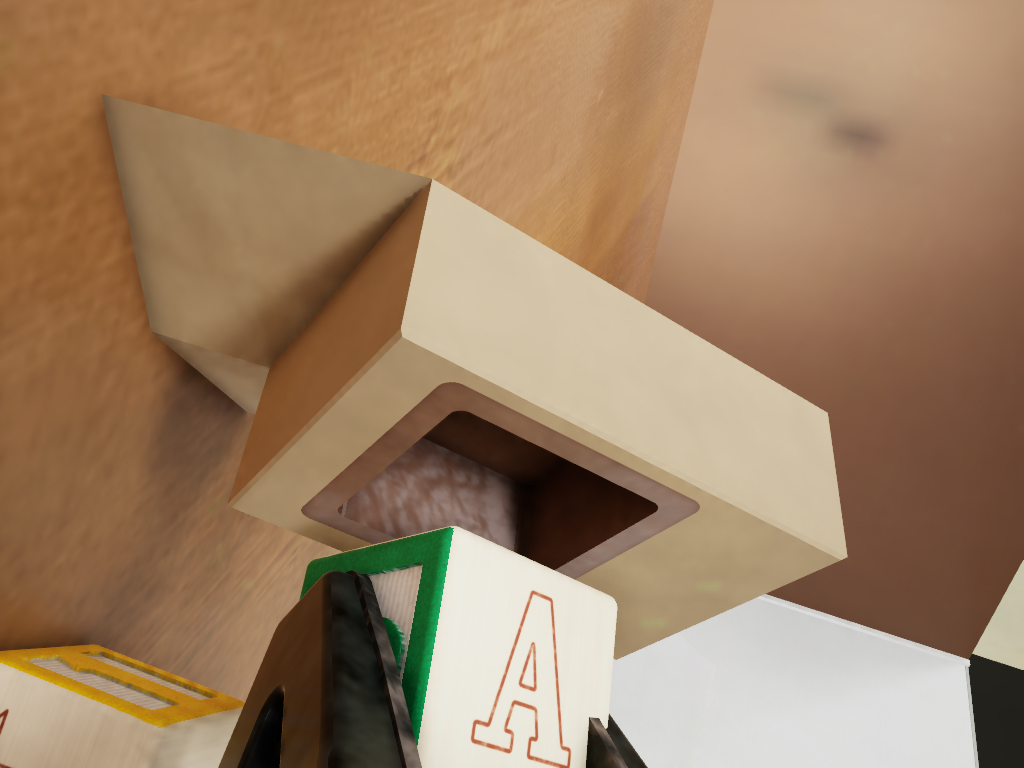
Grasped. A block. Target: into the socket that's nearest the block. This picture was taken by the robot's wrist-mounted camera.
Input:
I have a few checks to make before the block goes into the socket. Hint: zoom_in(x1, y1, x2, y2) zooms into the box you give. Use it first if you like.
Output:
zoom_in(150, 148, 770, 768)
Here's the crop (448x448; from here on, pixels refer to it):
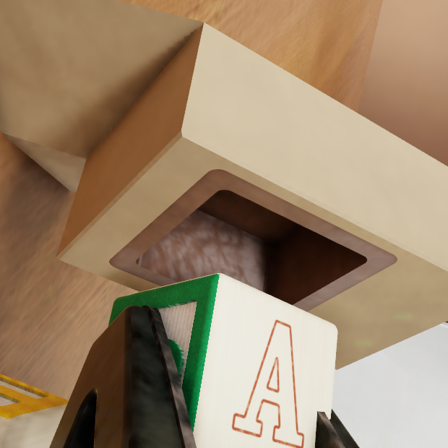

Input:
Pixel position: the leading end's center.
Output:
(225, 309)

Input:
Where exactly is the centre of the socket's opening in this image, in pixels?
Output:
(248, 261)

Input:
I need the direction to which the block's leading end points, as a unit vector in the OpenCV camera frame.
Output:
[0.13, -0.87, 0.47]

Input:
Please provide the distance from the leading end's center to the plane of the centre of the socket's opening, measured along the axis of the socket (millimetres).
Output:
7.3 mm

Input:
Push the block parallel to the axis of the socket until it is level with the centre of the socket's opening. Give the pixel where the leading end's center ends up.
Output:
(230, 275)

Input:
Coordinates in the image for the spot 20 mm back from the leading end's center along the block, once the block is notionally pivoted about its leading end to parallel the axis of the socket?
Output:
(211, 417)

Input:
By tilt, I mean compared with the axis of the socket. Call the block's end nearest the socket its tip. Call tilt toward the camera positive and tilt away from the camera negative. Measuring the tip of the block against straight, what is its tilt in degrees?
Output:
+11°

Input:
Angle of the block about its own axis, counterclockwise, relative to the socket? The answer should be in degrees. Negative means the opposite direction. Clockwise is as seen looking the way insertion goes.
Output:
-11

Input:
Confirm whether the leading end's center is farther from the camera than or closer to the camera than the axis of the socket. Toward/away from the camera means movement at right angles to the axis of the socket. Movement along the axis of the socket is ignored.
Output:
Farther

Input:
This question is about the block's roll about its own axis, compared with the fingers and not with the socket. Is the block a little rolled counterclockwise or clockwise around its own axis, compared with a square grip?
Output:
Clockwise

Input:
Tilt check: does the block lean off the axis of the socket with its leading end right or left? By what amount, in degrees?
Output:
Right, 2 degrees
